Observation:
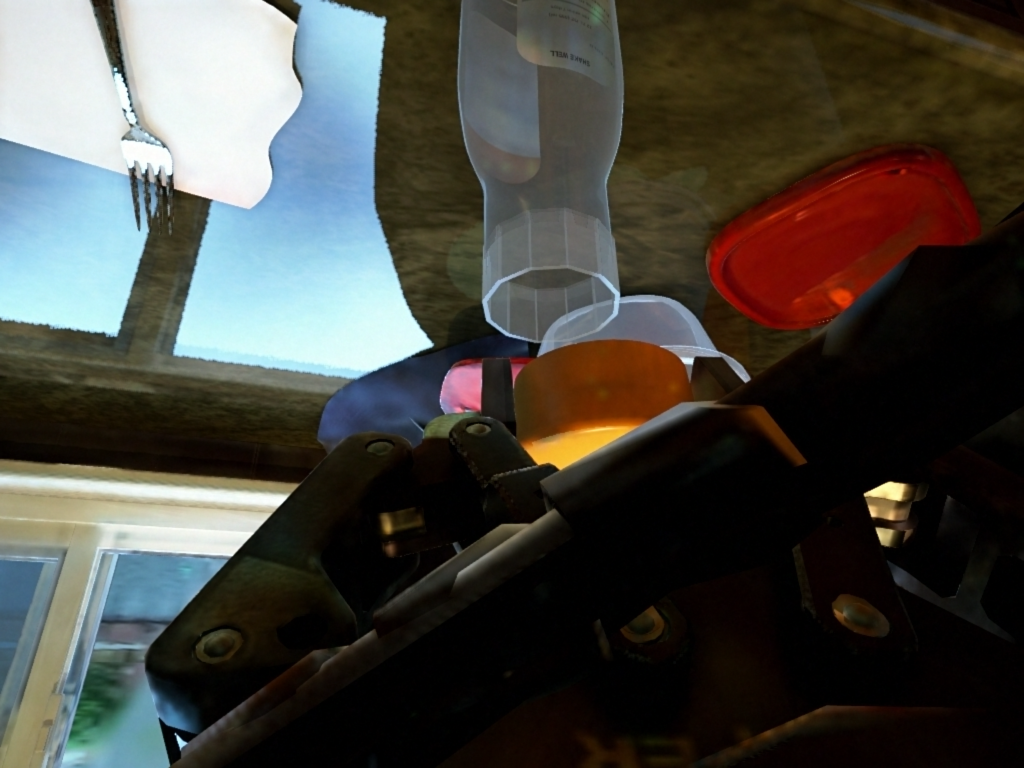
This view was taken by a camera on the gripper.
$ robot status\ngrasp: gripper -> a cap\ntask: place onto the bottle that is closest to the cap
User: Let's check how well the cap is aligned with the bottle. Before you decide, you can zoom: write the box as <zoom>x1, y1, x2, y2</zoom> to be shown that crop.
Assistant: <zoom>370, 90, 820, 540</zoom>
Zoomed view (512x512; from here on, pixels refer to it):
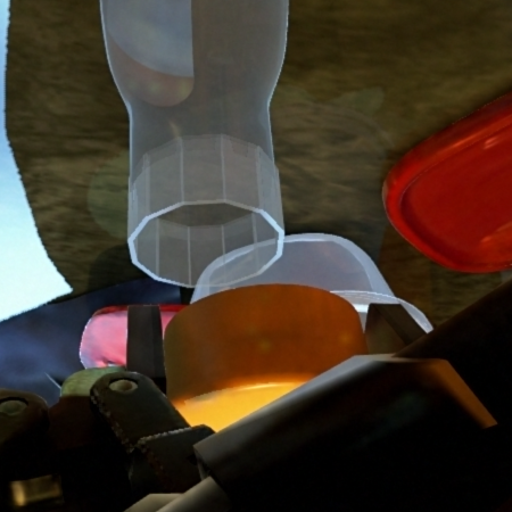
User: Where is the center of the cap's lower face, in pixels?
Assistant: (260, 333)
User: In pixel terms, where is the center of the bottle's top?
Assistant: (206, 246)
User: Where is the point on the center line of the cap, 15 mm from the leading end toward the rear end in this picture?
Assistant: (266, 393)
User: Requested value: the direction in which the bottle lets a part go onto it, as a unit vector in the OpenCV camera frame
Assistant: [-0.01, -0.89, 0.46]
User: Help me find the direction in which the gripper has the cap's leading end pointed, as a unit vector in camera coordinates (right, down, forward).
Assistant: [-0.03, -0.89, 0.45]
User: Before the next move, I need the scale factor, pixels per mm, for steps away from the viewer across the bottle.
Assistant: 2.2
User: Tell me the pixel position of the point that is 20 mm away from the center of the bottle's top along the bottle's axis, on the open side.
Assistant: (209, 314)
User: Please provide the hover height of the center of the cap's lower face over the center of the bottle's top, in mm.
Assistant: 30 mm
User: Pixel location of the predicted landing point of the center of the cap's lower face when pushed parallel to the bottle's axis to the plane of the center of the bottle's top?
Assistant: (252, 228)
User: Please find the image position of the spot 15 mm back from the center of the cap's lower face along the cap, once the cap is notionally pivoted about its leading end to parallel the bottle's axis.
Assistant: (265, 393)
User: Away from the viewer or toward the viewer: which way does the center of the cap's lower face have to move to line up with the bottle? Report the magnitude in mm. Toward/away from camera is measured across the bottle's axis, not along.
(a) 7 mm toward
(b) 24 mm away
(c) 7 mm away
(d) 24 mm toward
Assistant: c
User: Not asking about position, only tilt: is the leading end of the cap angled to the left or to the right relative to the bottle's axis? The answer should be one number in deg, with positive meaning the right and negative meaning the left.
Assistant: -1
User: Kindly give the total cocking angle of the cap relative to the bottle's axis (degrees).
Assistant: 1 degree
